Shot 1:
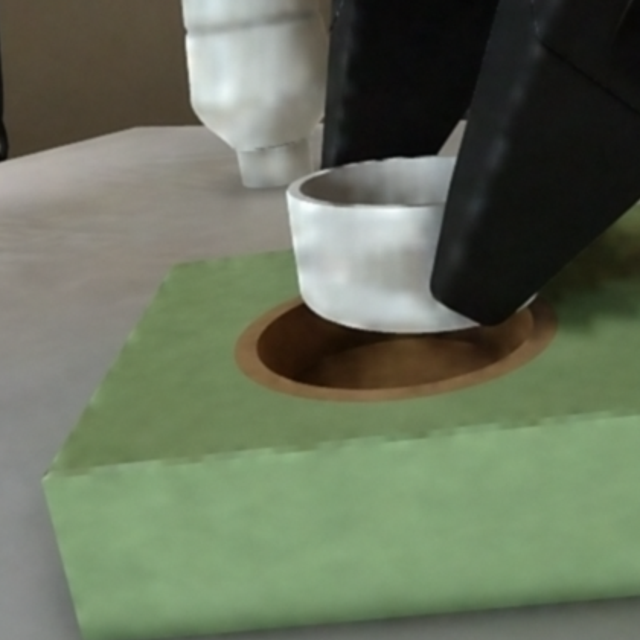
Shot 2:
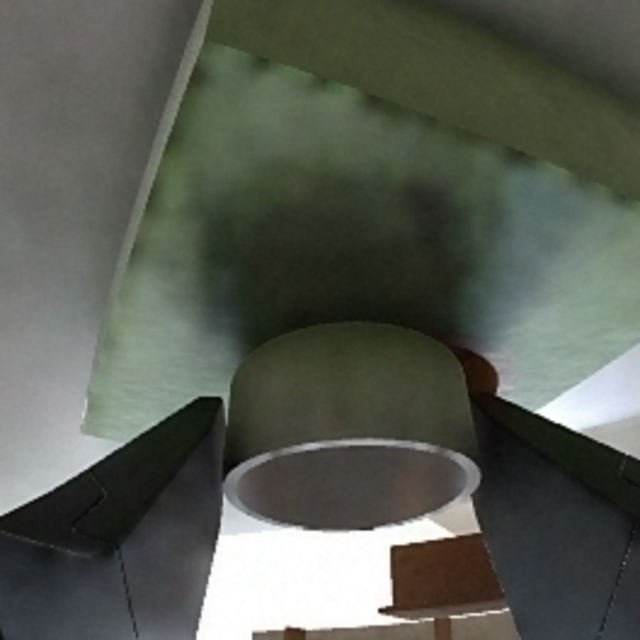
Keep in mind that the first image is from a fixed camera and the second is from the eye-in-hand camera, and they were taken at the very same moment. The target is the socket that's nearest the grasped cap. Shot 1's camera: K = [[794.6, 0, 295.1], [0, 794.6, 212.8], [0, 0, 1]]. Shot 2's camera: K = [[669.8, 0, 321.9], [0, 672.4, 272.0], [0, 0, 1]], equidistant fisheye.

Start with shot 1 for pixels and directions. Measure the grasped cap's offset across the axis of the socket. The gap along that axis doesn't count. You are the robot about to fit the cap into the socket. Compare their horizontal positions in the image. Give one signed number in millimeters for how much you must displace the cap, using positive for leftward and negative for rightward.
+5.0 mm
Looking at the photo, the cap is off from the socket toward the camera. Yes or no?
No
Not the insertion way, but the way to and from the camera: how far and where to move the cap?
9.7 mm closer to the camera
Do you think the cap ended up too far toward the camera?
No
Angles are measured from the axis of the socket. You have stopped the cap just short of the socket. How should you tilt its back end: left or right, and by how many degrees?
Left, 3°
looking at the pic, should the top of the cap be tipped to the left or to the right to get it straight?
left
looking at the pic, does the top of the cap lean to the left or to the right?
right
